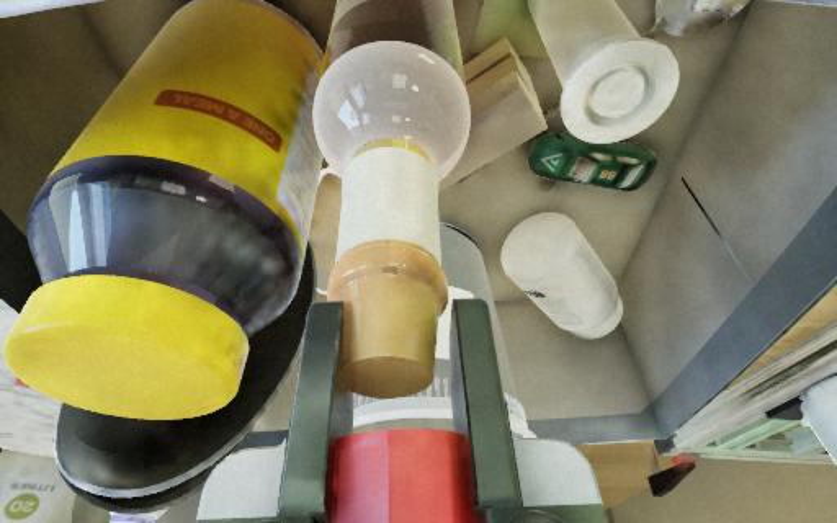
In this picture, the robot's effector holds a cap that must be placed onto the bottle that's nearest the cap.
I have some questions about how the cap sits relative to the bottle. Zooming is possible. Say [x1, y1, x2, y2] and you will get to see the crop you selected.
[310, 233, 600, 523]
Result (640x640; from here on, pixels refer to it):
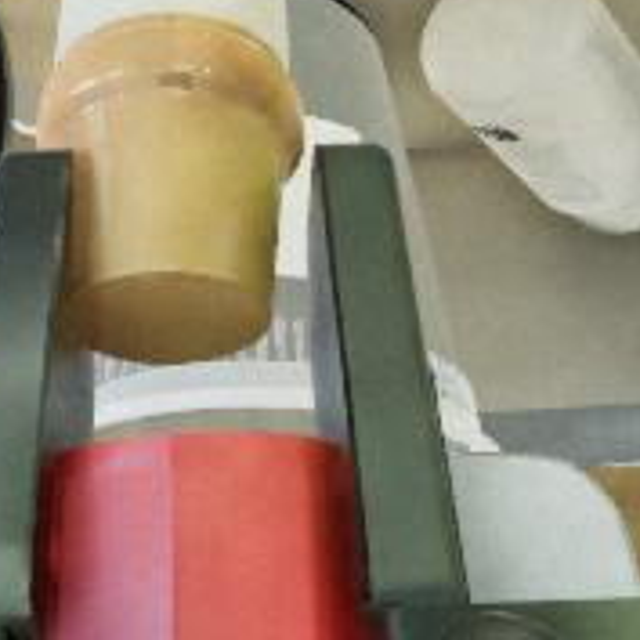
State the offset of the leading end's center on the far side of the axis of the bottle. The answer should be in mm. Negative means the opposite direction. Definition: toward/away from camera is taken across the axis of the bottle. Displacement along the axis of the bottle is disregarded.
0
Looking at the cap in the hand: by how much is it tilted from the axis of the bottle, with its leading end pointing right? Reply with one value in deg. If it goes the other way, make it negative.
-1
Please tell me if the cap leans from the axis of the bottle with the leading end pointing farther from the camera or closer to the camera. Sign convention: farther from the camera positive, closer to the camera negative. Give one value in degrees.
-9
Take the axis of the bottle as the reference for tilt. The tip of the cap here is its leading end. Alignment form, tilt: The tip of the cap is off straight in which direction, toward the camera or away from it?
The tip is off straight by 9° toward the camera.
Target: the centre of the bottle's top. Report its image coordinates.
[167, 322]
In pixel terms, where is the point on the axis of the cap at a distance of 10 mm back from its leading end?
[202, 602]
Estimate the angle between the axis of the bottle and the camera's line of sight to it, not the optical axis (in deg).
64°
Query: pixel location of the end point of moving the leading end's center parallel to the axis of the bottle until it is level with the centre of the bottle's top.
[201, 324]
